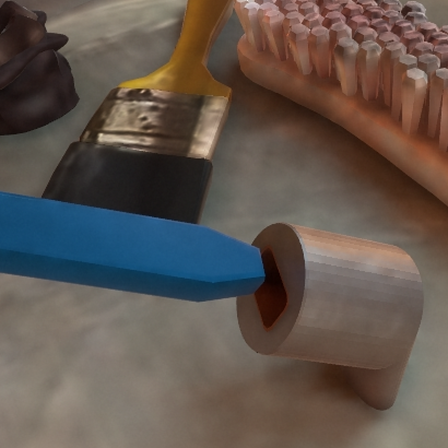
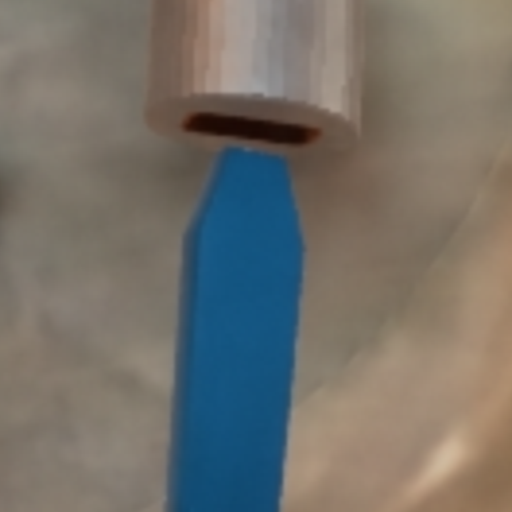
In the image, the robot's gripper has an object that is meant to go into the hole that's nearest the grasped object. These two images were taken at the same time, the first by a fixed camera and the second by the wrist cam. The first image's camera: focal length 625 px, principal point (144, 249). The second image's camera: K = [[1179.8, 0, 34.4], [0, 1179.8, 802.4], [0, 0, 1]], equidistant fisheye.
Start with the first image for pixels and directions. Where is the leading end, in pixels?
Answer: (255, 272)
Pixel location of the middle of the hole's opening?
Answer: (267, 287)
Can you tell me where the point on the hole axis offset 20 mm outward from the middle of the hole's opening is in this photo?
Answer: (186, 273)
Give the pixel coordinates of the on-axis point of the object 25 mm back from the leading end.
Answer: (149, 255)
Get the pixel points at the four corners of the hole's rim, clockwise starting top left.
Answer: (269, 243), (289, 302), (266, 332), (248, 274)
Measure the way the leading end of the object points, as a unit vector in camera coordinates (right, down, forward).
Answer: [0.94, 0.15, 0.30]
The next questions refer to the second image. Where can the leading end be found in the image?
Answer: (249, 153)
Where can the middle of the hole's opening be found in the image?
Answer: (251, 129)
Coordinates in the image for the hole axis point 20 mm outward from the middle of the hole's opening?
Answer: (242, 263)
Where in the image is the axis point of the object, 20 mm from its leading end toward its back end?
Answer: (240, 292)
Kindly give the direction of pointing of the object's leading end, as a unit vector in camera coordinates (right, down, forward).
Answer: [0.06, -0.95, -0.32]
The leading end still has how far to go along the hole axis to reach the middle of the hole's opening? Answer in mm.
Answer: 5 mm
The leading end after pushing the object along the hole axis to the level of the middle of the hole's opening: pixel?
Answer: (251, 122)
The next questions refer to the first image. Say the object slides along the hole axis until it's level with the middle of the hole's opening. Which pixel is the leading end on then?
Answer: (274, 275)
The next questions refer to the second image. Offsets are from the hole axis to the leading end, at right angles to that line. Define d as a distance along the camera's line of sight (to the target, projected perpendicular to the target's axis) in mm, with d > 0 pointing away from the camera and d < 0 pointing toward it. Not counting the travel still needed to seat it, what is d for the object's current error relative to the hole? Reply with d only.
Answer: -3
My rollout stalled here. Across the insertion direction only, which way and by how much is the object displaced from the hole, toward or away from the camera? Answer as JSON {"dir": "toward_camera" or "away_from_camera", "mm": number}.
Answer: {"dir": "toward_camera", "mm": 3}
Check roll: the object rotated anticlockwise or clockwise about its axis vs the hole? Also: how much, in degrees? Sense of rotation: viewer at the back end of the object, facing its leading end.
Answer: 8° clockwise
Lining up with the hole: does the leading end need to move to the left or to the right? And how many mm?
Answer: 0 mm
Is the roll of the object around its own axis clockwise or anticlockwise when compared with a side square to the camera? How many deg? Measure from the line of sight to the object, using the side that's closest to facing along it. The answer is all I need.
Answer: 19° clockwise
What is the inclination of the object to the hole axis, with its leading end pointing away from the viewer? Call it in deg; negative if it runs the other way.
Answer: -1
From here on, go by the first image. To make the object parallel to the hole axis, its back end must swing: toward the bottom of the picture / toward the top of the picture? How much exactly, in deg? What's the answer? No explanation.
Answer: 1° up
